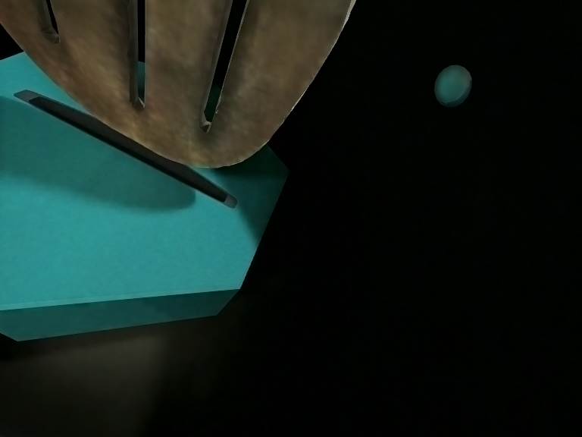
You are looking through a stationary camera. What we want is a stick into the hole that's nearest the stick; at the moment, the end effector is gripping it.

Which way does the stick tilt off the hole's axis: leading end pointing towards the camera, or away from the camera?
away
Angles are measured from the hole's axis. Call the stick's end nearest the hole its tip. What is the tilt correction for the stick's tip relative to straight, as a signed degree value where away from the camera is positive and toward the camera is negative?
-6°
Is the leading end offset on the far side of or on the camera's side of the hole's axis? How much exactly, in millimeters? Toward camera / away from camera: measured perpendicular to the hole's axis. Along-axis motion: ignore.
camera's side, 1.7 mm
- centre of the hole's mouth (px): [138, 149]
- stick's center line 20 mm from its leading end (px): [136, 72]
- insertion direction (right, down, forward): [-0.42, 0.51, 0.75]
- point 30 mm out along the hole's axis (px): [137, 35]
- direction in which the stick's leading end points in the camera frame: [-0.44, 0.41, 0.80]
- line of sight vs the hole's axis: 43 degrees
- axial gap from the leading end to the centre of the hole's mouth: 5.1 mm
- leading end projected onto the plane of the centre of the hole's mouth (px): [138, 153]
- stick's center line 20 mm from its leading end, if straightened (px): [137, 65]
